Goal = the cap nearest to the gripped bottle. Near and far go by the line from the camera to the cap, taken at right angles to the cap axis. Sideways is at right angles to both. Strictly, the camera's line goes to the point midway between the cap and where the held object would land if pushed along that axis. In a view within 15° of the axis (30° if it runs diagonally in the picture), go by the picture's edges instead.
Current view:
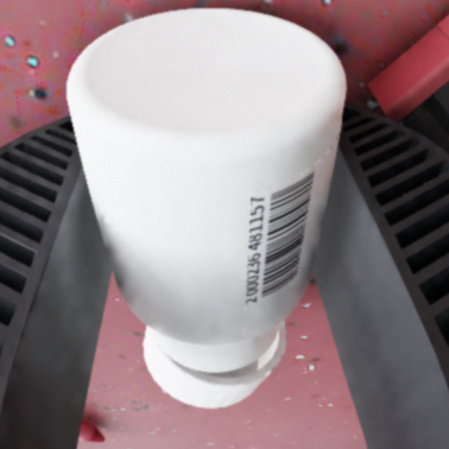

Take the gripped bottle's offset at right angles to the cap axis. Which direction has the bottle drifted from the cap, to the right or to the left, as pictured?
It has drifted to the left.

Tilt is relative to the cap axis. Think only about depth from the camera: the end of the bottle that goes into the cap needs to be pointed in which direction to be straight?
Toward the camera

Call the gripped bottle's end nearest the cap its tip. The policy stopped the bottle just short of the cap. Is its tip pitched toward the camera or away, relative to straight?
Its tip is pitched away from the camera.

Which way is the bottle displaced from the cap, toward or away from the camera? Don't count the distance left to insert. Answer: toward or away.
toward

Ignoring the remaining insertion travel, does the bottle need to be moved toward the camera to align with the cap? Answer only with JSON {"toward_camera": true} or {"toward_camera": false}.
{"toward_camera": false}

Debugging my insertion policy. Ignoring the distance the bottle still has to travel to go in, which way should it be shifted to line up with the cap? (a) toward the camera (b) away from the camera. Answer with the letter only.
b

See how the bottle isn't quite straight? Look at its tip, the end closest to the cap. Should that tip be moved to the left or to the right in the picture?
Left
